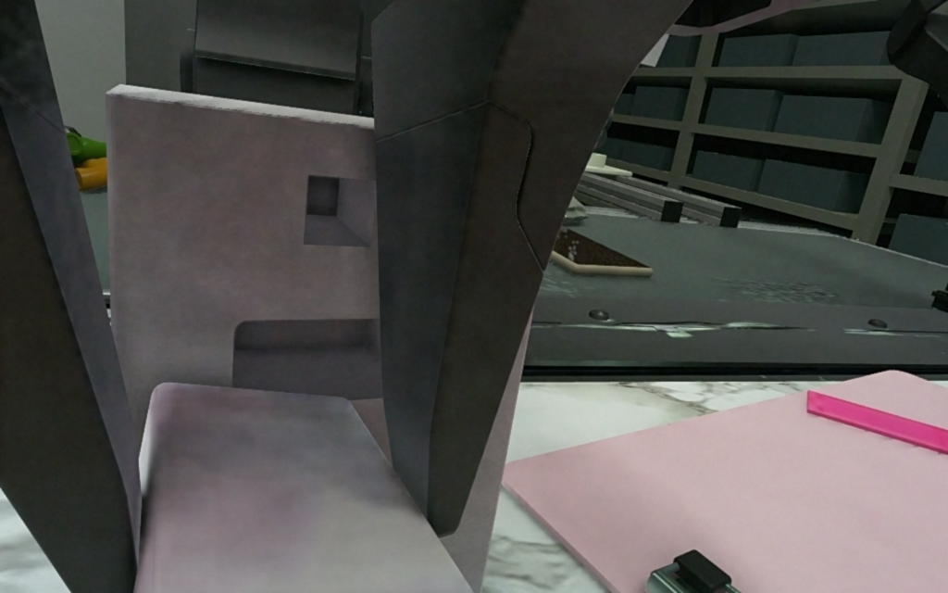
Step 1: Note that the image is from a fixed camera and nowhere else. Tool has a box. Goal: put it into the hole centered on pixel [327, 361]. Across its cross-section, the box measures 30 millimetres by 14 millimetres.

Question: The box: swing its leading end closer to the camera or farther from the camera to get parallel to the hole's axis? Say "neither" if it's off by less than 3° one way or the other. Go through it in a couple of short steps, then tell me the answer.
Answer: Leading end at [250, 427]
30 mm back along its center line: [281, 538]
If it were straight, that would be at [281, 554]
The difference has a component of 14.7 px closer to the camera
At about 6.62 px/mm, that's 14.7 / 6.62 = 2.2 mm
Its back end leans asin(2.2 / 30) = 4° that way, so its leading end points farther from the camera
Answer: Closer
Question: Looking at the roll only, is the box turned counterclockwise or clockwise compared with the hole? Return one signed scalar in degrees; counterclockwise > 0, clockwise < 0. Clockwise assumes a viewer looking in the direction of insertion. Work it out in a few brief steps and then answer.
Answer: Across its leading end, its midline runs from [146, 421] to [341, 432]
Matched to the hole, that would run from [144, 436] to [343, 419]
So it's rolled about 9° clockwise
Answer: -9
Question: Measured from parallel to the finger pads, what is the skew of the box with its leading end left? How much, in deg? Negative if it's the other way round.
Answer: -1
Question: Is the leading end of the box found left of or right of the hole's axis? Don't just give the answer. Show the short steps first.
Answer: Leading end at [250, 427], hole at [327, 361]
Gap along the axis ≈ 11.5 mm
Pushed straight in, it lands at [242, 394]
Its miss has a component of 91.2 px left
Scale that way ≈ 5.89 px/mm
Offset = 91.2 / 5.89 = 15.5 mm
Answer: Left
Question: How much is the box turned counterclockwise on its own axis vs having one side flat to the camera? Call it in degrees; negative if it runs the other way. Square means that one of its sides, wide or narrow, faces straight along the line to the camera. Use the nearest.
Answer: -24
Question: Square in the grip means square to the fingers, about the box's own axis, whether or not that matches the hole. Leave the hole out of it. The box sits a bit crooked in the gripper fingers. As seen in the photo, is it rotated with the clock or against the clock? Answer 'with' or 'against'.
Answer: with
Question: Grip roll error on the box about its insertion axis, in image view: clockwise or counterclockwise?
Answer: clockwise
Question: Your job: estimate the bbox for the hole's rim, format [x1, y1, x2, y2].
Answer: [231, 317, 416, 409]
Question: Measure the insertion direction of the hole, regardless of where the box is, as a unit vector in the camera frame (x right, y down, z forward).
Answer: [-0.42, -0.32, 0.85]
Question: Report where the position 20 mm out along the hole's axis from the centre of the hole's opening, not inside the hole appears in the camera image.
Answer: [356, 414]
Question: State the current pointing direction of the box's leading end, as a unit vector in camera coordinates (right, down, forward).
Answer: [-0.43, -0.25, 0.87]
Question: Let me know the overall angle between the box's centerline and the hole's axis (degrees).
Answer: 4°
